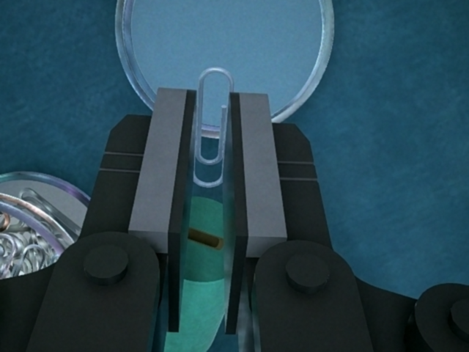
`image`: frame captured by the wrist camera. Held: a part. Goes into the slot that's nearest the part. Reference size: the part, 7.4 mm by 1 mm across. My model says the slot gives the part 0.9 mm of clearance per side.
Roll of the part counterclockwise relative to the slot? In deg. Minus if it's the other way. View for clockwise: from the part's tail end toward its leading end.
13

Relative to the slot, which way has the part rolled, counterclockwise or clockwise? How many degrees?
counterclockwise, 13°

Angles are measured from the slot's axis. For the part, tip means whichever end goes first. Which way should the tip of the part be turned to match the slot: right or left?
Left

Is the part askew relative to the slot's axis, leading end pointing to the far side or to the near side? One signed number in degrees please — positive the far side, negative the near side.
-5

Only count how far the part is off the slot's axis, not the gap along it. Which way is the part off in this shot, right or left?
It's off to the left.

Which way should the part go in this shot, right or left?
It should go right.

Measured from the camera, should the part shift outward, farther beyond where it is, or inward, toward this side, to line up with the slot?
Inward

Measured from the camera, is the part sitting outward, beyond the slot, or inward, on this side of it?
Outward

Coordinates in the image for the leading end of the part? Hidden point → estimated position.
(207, 186)

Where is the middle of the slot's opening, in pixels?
(198, 236)

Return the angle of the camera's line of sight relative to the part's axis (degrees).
48°

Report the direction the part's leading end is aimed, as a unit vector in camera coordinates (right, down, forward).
[-0.07, 0.75, 0.65]

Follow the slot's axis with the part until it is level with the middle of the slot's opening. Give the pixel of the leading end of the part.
(197, 221)

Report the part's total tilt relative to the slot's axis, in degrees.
10°
